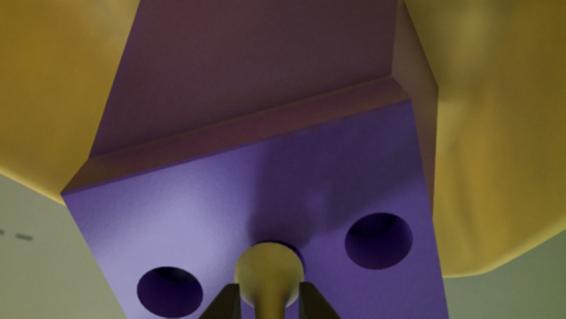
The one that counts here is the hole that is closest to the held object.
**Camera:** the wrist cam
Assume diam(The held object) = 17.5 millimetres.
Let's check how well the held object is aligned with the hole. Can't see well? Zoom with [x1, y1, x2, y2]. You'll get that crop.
[160, 129, 350, 319]
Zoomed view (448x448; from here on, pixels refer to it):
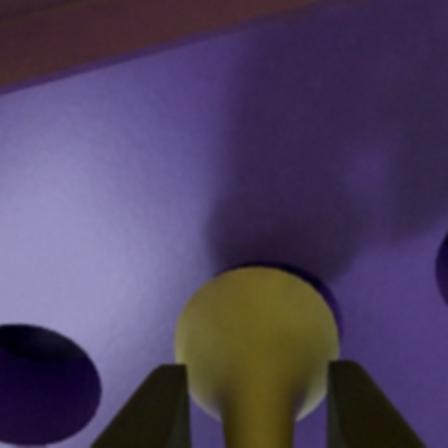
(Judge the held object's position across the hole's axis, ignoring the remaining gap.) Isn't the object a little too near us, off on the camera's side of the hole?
Yes
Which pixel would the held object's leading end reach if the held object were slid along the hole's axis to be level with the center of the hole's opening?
(256,287)
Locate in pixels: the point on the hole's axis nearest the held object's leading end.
(265,376)
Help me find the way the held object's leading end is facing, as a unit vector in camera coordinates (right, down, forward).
[-0.02, -0.38, 0.93]
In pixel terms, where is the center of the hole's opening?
(264,327)
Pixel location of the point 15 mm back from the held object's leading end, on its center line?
(256,428)
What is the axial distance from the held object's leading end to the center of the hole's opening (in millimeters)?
8.6 mm
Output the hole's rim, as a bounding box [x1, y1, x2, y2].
[185, 262, 343, 389]
